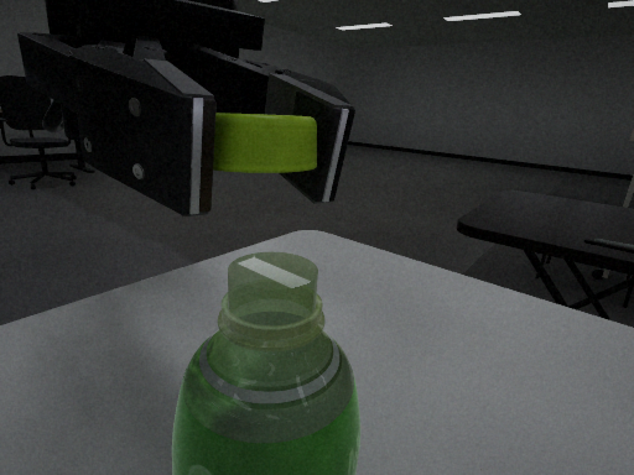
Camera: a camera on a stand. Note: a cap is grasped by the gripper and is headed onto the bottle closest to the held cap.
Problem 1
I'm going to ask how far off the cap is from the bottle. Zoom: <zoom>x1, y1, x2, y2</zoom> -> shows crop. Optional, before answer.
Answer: <zoom>60, 80, 310, 330</zoom>
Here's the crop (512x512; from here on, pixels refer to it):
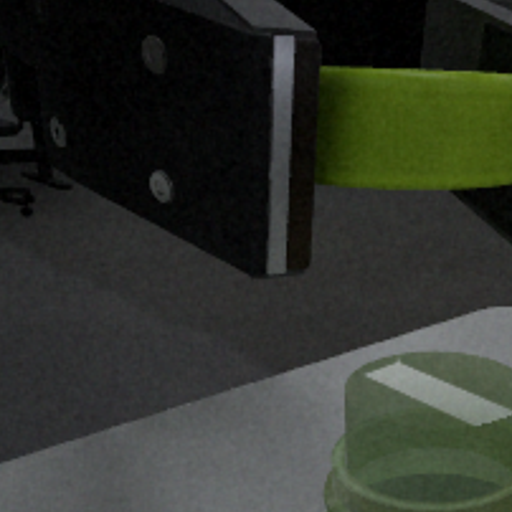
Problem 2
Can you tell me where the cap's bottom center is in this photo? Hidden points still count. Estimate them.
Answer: (407, 173)
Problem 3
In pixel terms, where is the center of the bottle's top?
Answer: (438, 385)
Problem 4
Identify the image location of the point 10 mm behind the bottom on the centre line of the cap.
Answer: (406, 90)
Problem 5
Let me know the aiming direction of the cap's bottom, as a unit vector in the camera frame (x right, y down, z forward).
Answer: [-0.03, 0.95, 0.30]
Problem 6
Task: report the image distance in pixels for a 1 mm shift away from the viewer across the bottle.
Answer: 3.0
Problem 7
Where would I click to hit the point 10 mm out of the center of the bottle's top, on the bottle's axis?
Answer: (440, 318)
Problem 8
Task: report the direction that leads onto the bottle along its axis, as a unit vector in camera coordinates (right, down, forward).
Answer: [-0.07, 0.94, 0.33]
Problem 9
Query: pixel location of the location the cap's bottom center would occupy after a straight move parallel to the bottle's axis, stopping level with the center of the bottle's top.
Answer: (404, 386)
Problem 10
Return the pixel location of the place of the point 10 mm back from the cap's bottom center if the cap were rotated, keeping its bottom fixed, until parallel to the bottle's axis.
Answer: (408, 91)
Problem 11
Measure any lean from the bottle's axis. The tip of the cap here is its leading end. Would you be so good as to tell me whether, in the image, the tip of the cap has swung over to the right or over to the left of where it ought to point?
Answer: It has swung 1.7° over to the right.
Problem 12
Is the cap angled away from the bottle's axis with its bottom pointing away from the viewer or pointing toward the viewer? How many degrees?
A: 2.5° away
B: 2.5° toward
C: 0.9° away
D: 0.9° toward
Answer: B
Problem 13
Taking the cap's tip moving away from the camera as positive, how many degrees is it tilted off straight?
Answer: -2.5°
